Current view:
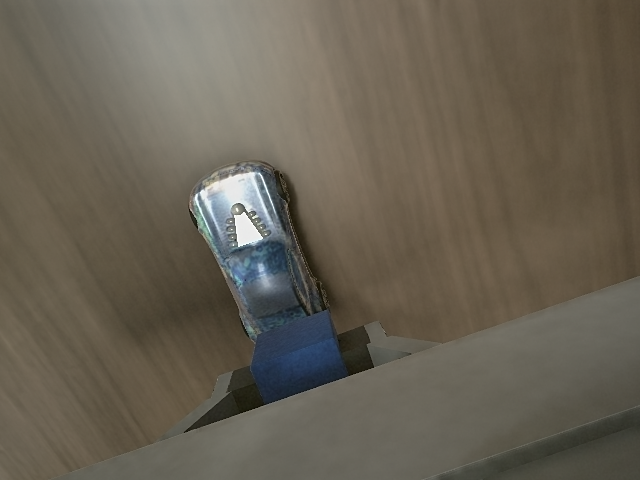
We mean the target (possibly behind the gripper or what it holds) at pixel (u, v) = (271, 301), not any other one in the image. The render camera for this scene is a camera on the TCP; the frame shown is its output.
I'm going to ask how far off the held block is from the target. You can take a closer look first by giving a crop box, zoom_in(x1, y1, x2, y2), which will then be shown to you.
zoom_in(200, 250, 430, 480)
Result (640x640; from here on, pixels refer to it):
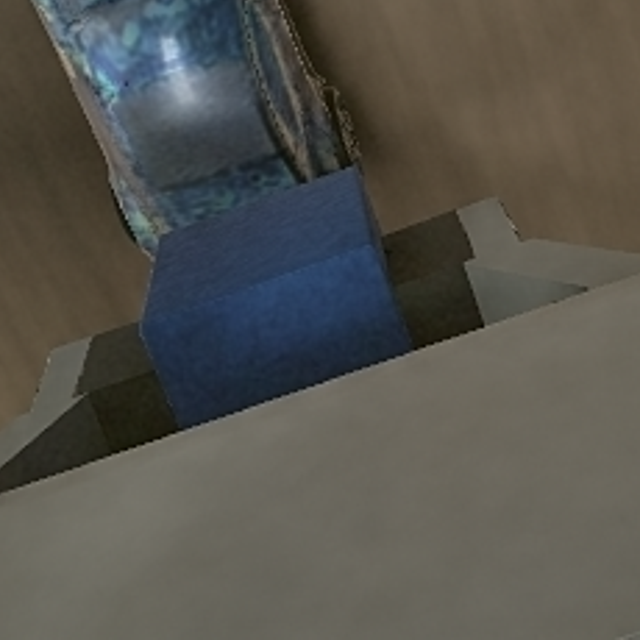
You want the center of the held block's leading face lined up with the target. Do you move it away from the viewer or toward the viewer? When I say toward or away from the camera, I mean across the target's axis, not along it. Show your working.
Leading end at (292, 292), target at (198, 141)
Gap along the axis ≈ 15.4 mm
Pushed straight on, it lands at (290, 218)
Its miss has a component of 75.7 px away from the viewer
Scale that way ≈ 6.69 px/mm
Offset = 75.7 / 6.69 = 11.3 mm
Answer: toward
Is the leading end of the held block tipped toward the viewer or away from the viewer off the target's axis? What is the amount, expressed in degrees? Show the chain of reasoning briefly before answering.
If it were straight, the held block would be seen about 37° from end-on
It's seen about 24° from end-on
Its tail end leans 37 - 24 = 13° toward the viewer, so its leading end points away from the viewer
Answer: 13 deg away
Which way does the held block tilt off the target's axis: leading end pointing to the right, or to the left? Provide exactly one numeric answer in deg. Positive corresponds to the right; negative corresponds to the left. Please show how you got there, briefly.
Leading end at (292, 292)
20 mm back along its center line: (297, 372)
If it were straight, that would be at (296, 409)
The difference has a component of 1.0 px to the left
At about 9.54 px/mm, that's 1.0 / 9.54 = 0.1 mm
Its tail end leans asin(0.1 / 20) = 0° that way
Answer: 0
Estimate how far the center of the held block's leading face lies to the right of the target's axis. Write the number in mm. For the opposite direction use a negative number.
12.0
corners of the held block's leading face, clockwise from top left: (156, 234), (356, 162), (425, 348), (230, 417)
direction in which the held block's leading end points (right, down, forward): [-0.05, -0.18, 0.98]
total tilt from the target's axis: 13 deg
